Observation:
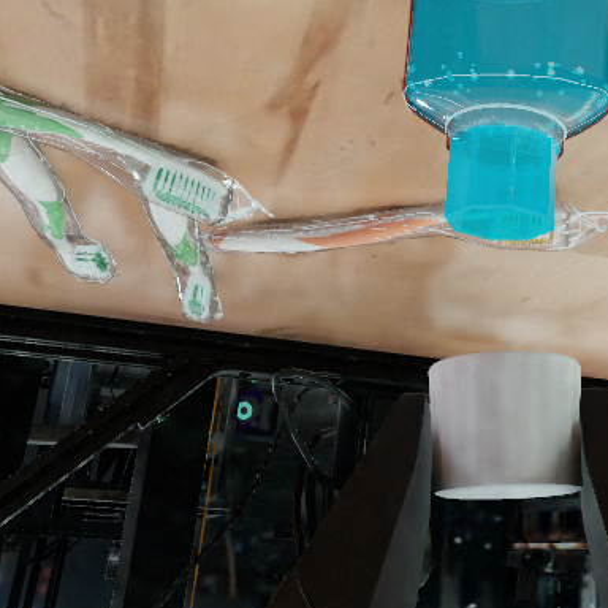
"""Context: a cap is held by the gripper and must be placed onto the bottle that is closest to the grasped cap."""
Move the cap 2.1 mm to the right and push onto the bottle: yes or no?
No. That move goes the wrong way. Tilt the cap's rear end 5 deg to the left, pivoting on its leading end. Shift the cap 2.1 mm to the left. Then guide it straight on.
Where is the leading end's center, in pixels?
(504, 367)
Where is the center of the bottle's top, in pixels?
(499, 223)
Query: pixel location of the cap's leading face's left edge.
(428, 369)
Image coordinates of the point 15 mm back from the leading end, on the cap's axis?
(507, 469)
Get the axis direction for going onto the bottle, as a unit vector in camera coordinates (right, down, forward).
[0.05, -0.92, 0.38]
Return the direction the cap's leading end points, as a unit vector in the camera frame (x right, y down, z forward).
[-0.04, -0.92, 0.39]
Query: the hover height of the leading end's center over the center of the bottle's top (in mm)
23.0 mm
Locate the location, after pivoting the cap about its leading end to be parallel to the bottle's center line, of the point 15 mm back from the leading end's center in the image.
(498, 469)
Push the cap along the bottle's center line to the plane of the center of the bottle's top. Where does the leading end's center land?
(512, 225)
